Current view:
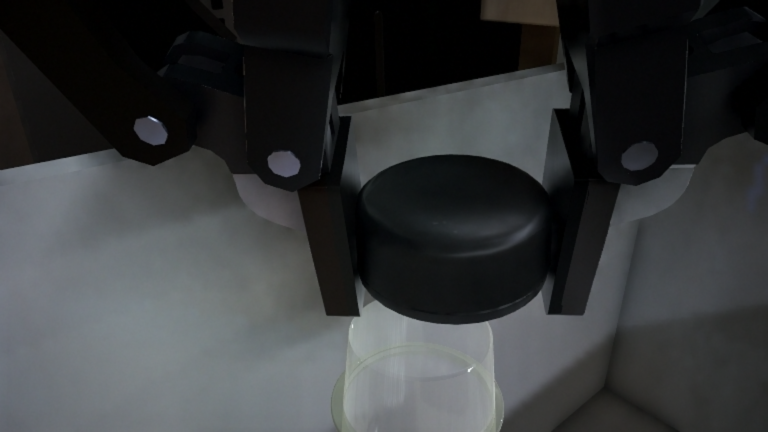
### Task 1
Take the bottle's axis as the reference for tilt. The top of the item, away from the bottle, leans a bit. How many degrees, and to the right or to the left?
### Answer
2° to the left
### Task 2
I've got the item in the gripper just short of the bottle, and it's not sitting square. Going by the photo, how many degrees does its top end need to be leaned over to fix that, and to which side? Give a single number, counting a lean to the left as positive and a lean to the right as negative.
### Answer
-2°
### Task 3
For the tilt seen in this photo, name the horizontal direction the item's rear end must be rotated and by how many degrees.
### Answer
Right, 2°
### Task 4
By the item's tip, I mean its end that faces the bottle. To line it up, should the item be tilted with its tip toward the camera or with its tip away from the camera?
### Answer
Tilt it 7° with its tip toward the camera.
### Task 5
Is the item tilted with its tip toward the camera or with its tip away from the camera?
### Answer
It's tilted 7° with its tip away from the camera.
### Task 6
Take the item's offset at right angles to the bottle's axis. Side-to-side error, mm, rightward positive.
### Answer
6 mm
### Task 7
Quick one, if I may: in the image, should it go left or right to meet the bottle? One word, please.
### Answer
left
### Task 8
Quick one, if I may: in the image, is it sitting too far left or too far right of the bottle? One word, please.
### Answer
right
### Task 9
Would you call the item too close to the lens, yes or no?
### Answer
No
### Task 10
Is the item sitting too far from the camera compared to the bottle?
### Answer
Yes
